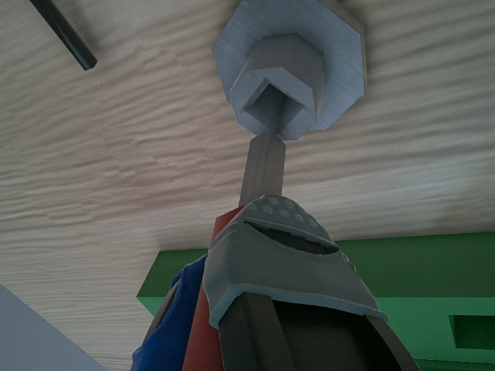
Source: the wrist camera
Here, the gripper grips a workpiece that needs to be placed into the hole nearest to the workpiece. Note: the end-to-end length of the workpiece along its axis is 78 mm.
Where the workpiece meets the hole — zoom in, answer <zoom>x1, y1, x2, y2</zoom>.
<zoom>170, 20, 380, 230</zoom>
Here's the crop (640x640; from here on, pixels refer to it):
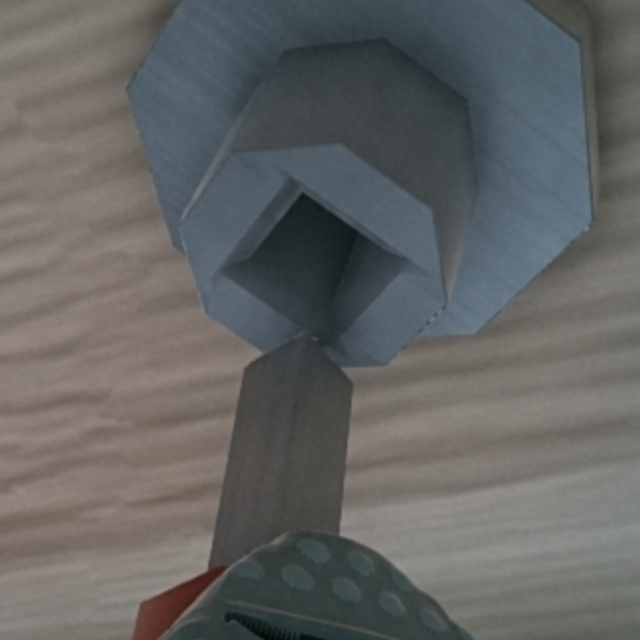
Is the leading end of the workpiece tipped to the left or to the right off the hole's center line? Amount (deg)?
Left, 8.3°
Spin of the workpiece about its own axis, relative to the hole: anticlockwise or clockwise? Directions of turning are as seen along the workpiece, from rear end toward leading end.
Clockwise
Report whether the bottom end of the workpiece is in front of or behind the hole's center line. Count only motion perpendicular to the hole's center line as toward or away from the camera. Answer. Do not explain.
Behind
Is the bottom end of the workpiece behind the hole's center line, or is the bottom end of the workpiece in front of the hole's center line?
Behind
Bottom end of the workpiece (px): (300, 363)
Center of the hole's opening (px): (311, 265)
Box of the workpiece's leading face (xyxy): [247, 321, 353, 403]
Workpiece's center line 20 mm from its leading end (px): (279, 514)
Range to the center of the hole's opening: 12.6 cm
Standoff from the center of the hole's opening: 0.33 cm
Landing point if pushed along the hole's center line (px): (308, 342)
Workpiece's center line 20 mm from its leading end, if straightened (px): (245, 507)
